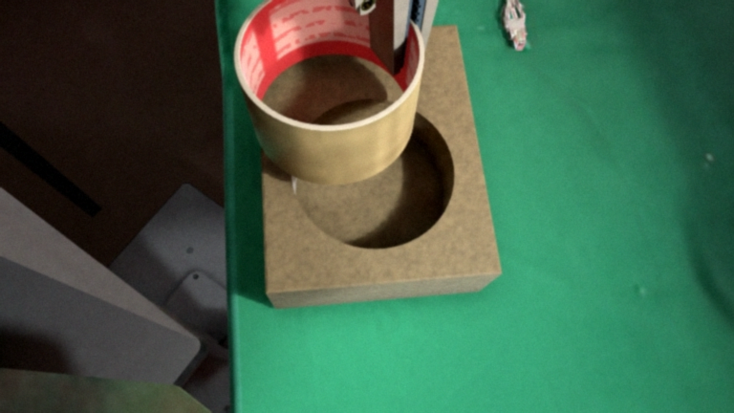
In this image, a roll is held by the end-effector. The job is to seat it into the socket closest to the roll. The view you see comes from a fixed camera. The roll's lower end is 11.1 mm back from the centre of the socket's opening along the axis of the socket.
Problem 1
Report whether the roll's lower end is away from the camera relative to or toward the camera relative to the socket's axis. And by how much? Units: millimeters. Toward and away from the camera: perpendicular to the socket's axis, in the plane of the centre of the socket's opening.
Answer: 24.5 mm away
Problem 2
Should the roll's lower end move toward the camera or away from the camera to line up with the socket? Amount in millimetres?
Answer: 24.5 mm toward
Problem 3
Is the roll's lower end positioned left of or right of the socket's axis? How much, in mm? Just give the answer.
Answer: 22.1 mm left
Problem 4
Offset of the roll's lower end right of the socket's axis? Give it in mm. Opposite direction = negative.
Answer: -22.1
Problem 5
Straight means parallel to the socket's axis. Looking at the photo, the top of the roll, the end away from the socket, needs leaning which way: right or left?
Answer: right
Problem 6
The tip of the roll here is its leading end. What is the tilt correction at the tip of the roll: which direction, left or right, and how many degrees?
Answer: Left, 2°
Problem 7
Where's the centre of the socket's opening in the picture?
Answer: (373, 170)
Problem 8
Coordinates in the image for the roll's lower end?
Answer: (334, 114)
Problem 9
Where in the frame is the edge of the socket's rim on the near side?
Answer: (369, 248)
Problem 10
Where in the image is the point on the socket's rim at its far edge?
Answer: (377, 99)
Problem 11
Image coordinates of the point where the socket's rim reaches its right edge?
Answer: (454, 175)
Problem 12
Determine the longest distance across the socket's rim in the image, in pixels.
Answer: 163
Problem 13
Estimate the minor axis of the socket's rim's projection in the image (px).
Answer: 149
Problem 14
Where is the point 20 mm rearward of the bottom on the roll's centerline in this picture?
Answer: (332, 90)
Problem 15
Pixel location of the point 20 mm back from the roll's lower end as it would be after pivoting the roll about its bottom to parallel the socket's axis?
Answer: (333, 93)
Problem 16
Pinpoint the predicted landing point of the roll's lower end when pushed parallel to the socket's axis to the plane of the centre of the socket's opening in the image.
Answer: (334, 124)
